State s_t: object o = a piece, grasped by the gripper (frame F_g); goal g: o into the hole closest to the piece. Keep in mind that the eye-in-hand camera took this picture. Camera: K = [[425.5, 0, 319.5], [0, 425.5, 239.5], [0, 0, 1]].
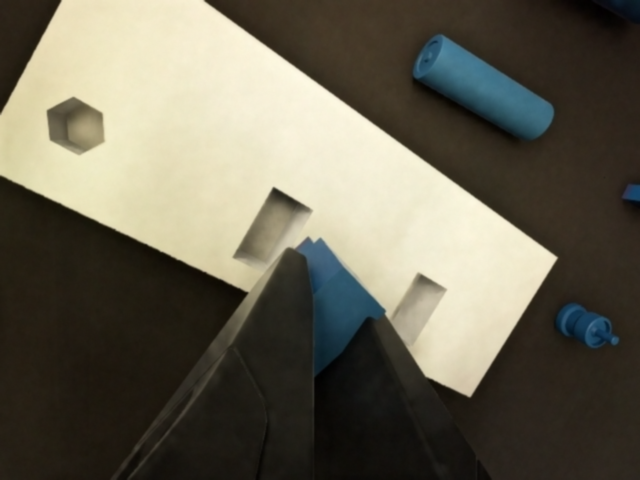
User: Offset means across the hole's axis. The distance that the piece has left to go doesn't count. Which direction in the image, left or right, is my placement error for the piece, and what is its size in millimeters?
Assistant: Right, 0.6 mm
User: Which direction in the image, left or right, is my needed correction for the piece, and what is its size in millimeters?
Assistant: Left, 0.6 mm
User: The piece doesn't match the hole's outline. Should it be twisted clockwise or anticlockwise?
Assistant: anticlockwise
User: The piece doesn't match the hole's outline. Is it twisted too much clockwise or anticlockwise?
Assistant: clockwise
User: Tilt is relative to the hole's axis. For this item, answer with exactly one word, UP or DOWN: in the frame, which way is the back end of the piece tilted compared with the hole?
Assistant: DOWN
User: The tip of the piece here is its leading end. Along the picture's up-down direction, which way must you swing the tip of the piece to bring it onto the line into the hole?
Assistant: Downward
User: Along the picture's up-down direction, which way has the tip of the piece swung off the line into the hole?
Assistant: Upward
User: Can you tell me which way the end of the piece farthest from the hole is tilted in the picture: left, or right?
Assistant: Left
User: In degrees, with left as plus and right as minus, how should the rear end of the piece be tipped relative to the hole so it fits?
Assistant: -4°
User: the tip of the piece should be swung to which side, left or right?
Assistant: left
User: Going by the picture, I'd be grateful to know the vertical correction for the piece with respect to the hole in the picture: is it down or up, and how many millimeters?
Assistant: Up, 4.7 mm
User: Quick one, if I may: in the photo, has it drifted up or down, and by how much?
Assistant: Down, 4.7 mm
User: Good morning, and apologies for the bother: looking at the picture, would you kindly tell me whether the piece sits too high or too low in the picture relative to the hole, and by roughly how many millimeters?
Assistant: Too low, by 4.7 mm
